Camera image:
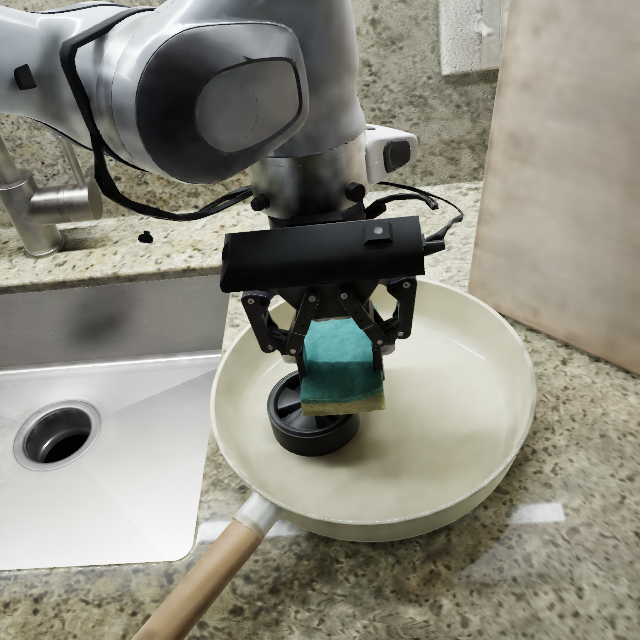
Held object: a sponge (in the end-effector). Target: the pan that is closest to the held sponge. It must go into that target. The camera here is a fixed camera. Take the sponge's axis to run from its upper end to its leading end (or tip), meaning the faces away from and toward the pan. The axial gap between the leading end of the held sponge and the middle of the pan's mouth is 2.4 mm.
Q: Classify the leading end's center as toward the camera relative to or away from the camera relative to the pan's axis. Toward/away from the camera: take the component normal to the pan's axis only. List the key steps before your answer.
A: Leading end at [343, 364], pan at [368, 379]
Gap along the axis ≈ 2.4 mm
Pushed straight in, it lands at [343, 366]
Its miss has a component of 15.7 px away from the camera
Scale that way ≈ 0.82 px/mm
Offset = 15.7 / 0.82 = 19.1 mm
=> away
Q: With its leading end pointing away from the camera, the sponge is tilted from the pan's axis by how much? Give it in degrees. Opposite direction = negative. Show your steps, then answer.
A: If it were straight, the sponge would be seen about 43° from end-on
It's seen about 43° from end-on
Its upper end leans 43 - 43 = 0°
=> 0
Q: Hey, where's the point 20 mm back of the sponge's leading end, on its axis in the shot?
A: [340, 349]
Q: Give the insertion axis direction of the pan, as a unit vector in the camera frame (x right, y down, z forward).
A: [0.13, 0.72, 0.68]
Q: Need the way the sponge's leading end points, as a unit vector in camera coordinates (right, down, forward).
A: [0.13, 0.72, 0.68]
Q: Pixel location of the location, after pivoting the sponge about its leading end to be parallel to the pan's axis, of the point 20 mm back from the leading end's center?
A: [340, 349]
